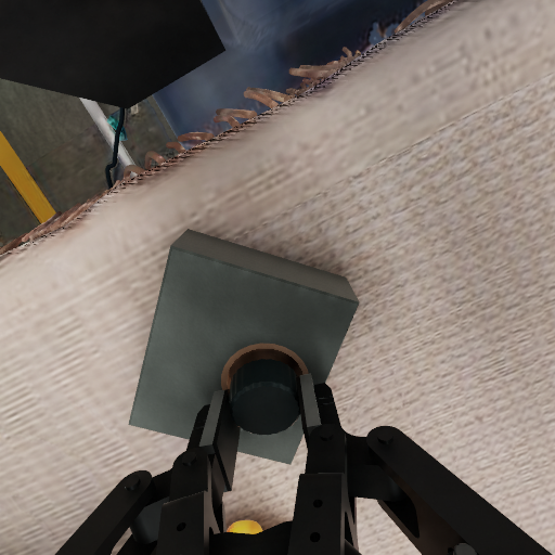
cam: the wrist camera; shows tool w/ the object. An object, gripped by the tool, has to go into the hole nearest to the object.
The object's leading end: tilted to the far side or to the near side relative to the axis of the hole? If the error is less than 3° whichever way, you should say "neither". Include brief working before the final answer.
Leading end at (264, 386)
10 mm back along its center line: (265, 402)
If it were straight, that would be at (264, 399)
The difference has a component of 2.7 px to the far side
At about 1.94 px/mm, that's 2.7 / 1.94 = 1.4 mm
Its tail end leans asin(1.4 / 10) = 8° that way, so its leading end points to the near side
Answer: near side
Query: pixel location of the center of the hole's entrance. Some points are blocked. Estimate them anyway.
(265, 382)
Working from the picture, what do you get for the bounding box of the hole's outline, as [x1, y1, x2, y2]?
[227, 348, 303, 414]
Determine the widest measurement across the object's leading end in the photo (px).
69 px
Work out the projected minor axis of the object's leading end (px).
52 px
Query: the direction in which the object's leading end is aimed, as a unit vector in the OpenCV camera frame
[-0.05, -0.46, 0.89]
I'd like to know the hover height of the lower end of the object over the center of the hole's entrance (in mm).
3.3 mm
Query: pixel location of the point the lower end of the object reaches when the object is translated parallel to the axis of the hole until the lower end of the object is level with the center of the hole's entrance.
(265, 381)
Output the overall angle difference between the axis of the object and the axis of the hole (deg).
9°
